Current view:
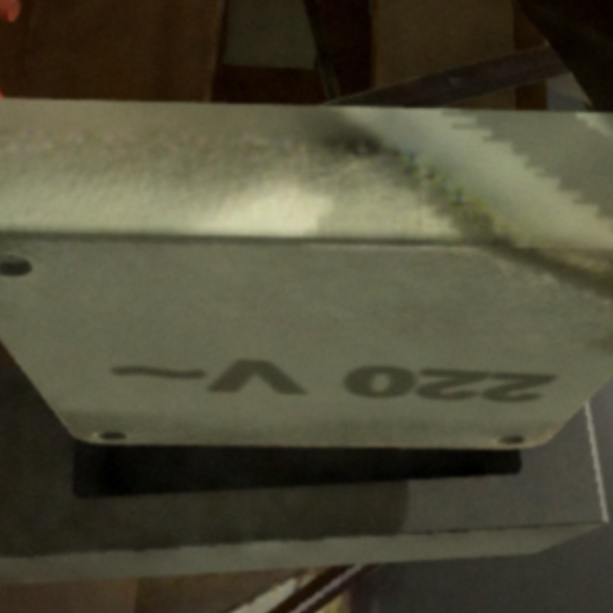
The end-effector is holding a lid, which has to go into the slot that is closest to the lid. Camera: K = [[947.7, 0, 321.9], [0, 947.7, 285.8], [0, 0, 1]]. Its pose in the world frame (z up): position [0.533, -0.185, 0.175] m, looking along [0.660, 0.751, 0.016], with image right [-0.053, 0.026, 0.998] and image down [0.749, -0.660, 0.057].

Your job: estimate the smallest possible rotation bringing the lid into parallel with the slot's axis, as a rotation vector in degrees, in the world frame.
[0, 0, 3]
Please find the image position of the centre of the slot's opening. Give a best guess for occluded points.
(297, 438)
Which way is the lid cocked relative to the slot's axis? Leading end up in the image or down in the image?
down
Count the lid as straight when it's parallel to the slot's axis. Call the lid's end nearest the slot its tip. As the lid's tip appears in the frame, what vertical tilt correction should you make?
Tip tilted up
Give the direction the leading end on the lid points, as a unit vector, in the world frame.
[0.91, 0.41, 0.00]
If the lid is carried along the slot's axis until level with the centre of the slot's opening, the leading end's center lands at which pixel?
(309, 423)
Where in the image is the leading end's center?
(311, 405)
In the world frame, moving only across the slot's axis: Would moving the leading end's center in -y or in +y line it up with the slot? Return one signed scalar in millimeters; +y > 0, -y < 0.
-2.7
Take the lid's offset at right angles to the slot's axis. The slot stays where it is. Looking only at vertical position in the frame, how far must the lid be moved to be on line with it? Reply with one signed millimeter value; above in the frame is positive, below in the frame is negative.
-2.9 mm
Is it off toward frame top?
Yes
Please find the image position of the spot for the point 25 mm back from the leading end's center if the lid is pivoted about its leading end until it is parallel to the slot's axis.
(315, 365)
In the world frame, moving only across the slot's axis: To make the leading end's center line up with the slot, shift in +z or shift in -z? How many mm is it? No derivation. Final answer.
2.1 mm -z
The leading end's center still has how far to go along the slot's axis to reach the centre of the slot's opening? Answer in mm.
Unclear when looking along the axis: roughly 5 to 24 mm. A look from the side would help.
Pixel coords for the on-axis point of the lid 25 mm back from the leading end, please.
(316, 357)
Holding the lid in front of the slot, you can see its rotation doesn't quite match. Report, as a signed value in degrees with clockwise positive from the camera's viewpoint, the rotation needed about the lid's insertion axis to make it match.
-4 degrees
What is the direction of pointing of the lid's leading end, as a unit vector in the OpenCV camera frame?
[-0.04, 0.41, 0.91]
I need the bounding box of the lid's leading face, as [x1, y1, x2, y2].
[86, 361, 532, 451]
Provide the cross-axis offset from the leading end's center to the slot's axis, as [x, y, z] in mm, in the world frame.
[1.4, -2.7, -2.1]
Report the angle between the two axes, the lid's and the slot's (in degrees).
3
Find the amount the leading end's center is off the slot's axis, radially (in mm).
3.7
